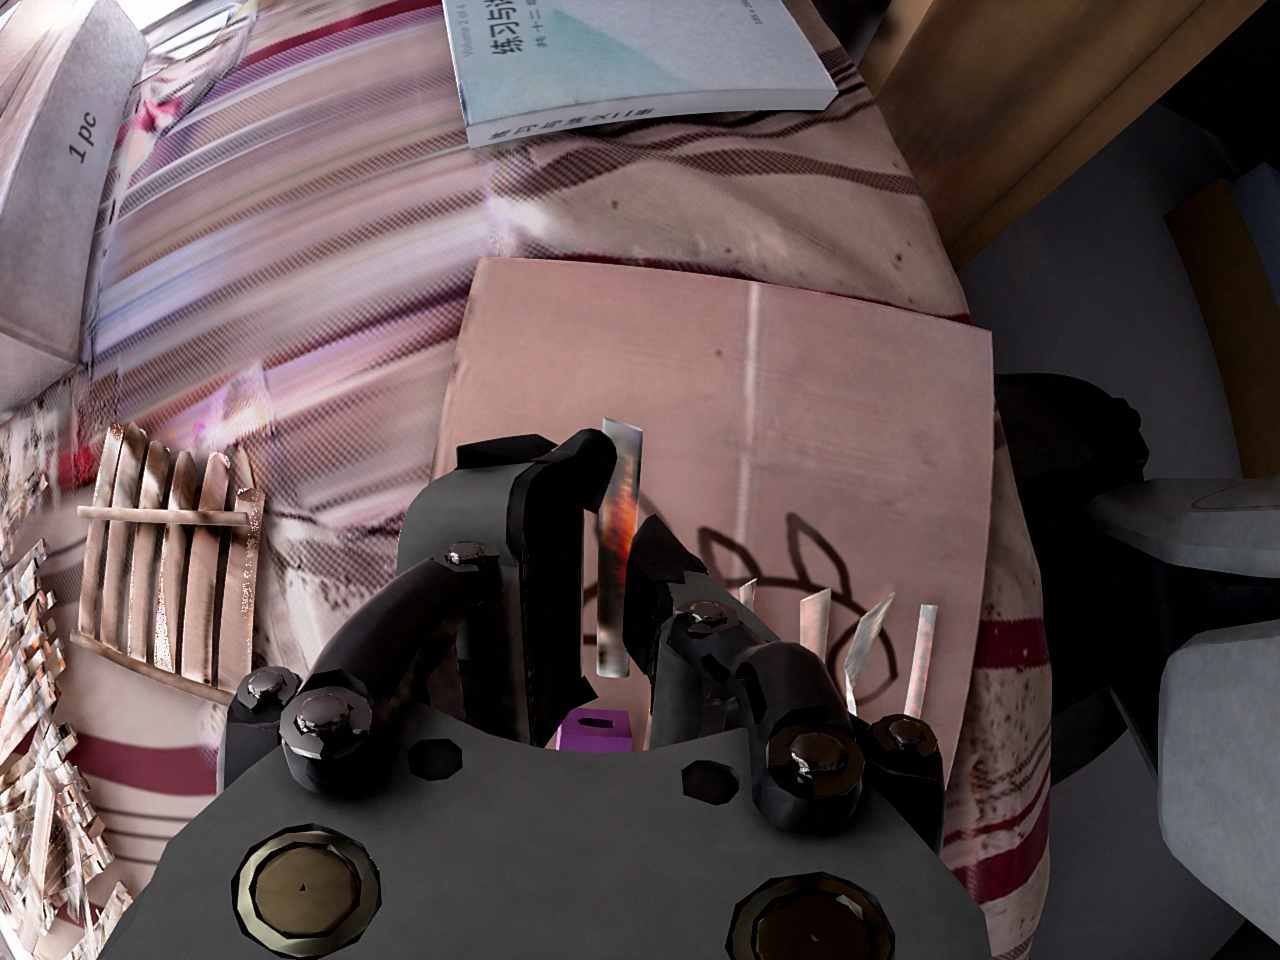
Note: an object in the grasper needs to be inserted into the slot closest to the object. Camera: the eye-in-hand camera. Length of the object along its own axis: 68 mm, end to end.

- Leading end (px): [613, 675]
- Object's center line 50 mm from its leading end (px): [621, 499]
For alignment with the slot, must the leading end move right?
No
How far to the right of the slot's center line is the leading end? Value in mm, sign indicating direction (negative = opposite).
2.1
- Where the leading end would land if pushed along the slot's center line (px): [608, 701]
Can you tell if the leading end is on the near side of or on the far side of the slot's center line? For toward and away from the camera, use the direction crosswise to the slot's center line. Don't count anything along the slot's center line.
Far side
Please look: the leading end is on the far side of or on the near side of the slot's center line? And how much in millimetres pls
Far side, 10.3 mm
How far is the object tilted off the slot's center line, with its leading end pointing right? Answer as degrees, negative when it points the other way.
5.1
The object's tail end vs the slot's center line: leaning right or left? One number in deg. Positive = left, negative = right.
5.1
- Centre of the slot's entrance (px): [597, 722]
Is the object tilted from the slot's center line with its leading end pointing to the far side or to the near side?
Far side
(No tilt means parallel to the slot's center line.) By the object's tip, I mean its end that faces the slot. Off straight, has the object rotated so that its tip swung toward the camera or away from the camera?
Away from the camera
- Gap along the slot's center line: 8.6 mm
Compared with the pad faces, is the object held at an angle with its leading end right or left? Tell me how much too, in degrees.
Left, 0.7°
